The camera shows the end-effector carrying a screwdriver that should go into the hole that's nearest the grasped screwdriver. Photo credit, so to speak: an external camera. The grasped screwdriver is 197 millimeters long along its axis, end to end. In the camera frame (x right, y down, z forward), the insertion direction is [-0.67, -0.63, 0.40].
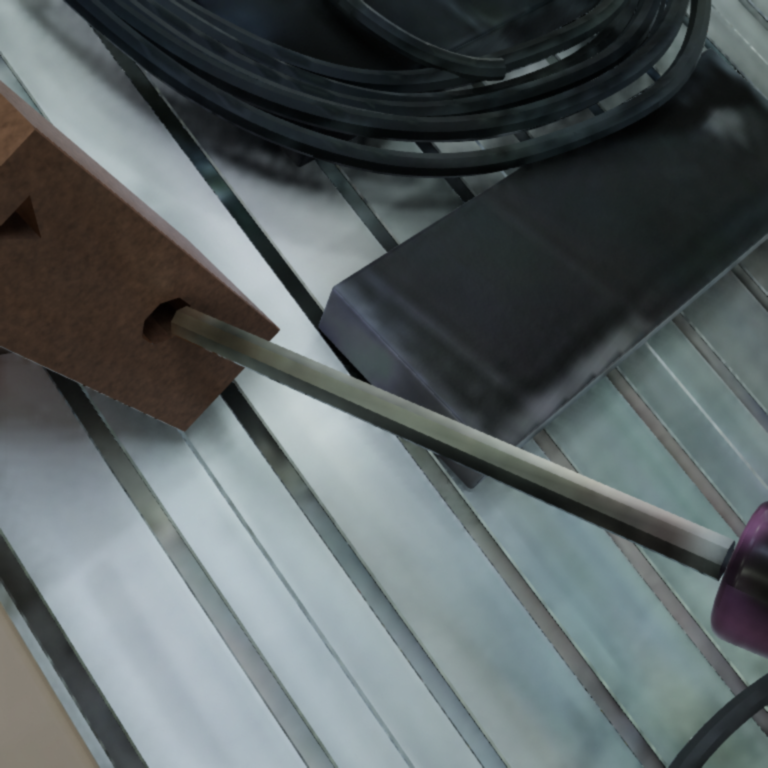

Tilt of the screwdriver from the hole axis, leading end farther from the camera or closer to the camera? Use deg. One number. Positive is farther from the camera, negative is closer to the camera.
9
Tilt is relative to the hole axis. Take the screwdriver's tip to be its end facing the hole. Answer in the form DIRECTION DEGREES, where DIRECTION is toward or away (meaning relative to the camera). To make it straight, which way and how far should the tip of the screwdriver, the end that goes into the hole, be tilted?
toward 9
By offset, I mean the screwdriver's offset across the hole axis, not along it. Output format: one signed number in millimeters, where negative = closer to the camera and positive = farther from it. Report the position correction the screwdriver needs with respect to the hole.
1.5
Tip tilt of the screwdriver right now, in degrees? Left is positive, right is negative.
+17°
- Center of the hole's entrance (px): [166, 321]
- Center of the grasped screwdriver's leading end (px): [182, 321]
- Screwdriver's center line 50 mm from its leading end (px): [412, 422]
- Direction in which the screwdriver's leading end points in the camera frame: [-0.81, -0.34, 0.48]
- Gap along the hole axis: 3.5 mm
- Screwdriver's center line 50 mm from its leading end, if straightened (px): [367, 512]
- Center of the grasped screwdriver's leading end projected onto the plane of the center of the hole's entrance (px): [171, 310]
